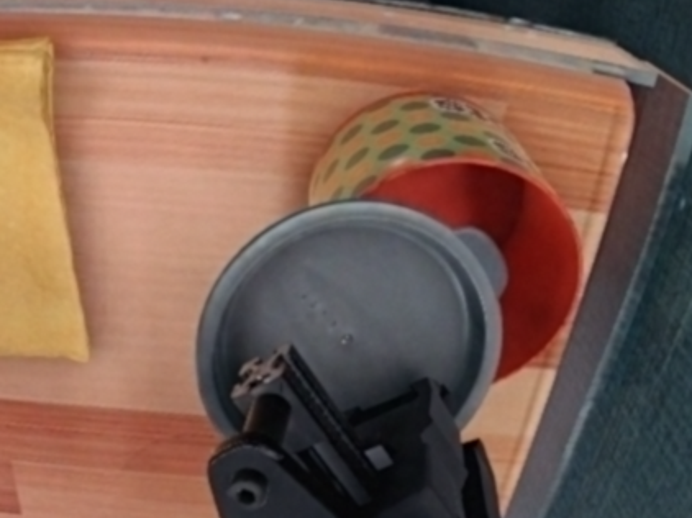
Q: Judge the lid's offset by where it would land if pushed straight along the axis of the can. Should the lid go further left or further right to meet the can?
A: right
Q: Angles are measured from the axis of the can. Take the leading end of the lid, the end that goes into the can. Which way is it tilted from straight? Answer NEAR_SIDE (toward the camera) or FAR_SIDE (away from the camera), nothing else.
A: FAR_SIDE
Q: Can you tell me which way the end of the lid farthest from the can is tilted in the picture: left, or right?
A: Right
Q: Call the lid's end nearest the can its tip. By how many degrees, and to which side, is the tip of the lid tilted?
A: 11° to the left
